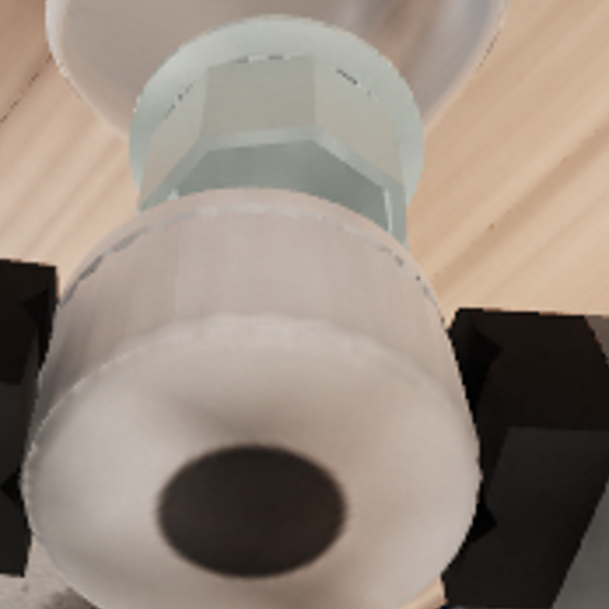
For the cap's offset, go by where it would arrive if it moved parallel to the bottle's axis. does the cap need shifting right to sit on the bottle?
yes
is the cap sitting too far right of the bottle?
no
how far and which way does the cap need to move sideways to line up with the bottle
2.1 mm right
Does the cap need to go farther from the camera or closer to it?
Farther from the camera, by 0.6 mm.
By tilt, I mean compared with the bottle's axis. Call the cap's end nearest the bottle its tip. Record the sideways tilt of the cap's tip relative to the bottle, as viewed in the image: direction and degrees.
Left, 2°
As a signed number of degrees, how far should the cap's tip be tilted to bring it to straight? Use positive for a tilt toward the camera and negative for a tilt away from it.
+6°
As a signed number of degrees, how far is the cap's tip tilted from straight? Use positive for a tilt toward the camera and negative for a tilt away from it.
-6°
